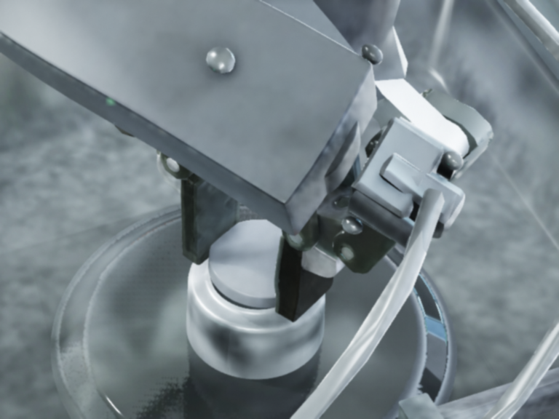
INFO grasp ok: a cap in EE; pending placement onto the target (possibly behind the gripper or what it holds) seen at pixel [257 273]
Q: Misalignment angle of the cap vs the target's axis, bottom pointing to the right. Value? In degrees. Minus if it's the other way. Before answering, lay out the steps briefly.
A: Bottom at [262, 269]
10 mm back along its center line: [264, 247]
If it were straight, that would be at [263, 248]
The difference has a component of 0.8 px to the right
At about 3.16 px/mm, that's 0.8 / 3.16 = 0.3 mm
Its back end leans asin(0.3 / 10) = 2° that way, so its bottom points to the left
Answer: -2

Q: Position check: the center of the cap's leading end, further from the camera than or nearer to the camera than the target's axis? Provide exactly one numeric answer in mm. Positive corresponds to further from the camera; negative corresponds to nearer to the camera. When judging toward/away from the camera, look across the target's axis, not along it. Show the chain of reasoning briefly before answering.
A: Bottom at [262, 269], target at [257, 273]
Gap along the axis ≈ 5.3 mm
Pushed straight on, it lands at [261, 280]
Its miss has a component of 6.3 px nearer to the camera
Scale that way ≈ 2.3 px/mm
Offset = 6.3 / 2.3 = 2.7 mm
Answer: -2.7

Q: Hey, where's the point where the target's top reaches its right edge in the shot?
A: [308, 276]

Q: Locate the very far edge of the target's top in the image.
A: [260, 237]

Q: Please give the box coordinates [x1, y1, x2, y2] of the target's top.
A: [207, 237, 308, 311]

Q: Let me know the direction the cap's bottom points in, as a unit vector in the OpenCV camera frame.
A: [-0.07, 0.71, 0.70]

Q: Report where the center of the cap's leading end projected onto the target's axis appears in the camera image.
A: [258, 262]

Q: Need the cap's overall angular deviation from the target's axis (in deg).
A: 2
